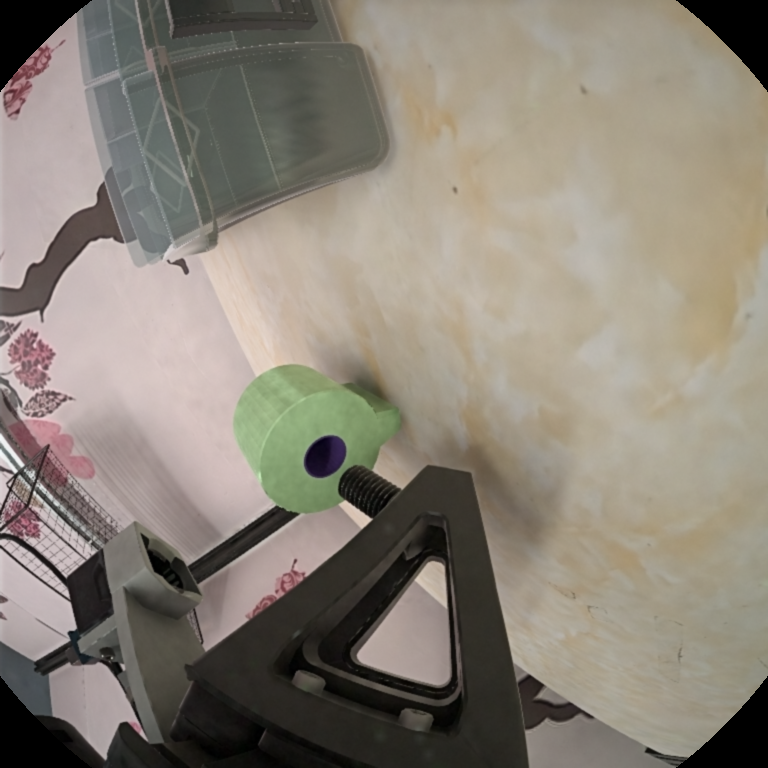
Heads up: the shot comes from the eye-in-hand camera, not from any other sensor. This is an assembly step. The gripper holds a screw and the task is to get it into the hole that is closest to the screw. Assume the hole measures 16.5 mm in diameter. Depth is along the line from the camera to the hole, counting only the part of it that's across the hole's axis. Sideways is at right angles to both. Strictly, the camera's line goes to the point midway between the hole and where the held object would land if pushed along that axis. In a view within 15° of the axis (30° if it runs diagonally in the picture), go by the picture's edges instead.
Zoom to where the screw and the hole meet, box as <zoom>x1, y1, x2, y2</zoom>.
<zoom>300, 380, 480, 560</zoom>
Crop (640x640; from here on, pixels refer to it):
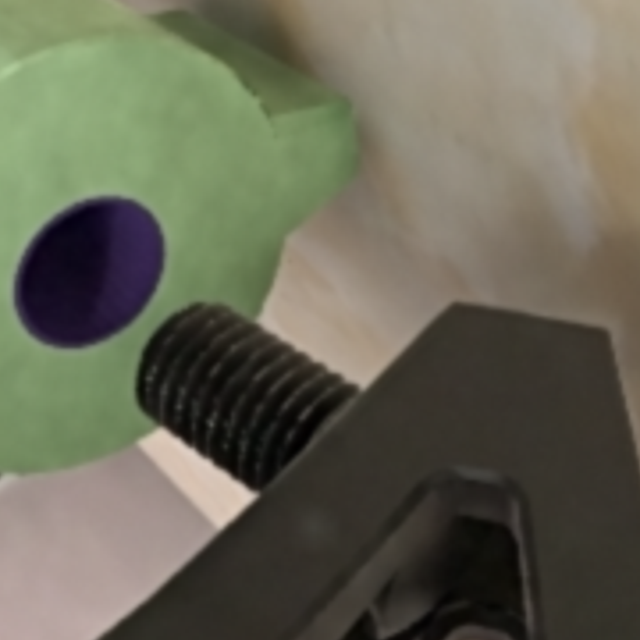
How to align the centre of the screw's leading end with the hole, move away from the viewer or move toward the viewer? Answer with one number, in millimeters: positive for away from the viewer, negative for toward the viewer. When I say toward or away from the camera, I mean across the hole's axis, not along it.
-4.8
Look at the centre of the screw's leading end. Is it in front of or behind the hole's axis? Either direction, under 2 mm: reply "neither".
Behind
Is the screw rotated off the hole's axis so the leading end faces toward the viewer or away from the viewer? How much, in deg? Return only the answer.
11 degrees toward
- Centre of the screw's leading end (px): [176, 356]
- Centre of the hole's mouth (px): [91, 274]
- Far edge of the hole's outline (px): [132, 313]
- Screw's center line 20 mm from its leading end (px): [331, 459]
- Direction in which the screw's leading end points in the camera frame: [-0.76, -0.33, 0.57]
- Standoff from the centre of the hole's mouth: 12.3 mm
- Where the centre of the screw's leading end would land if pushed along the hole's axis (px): [115, 298]
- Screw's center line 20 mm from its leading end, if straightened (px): [298, 467]
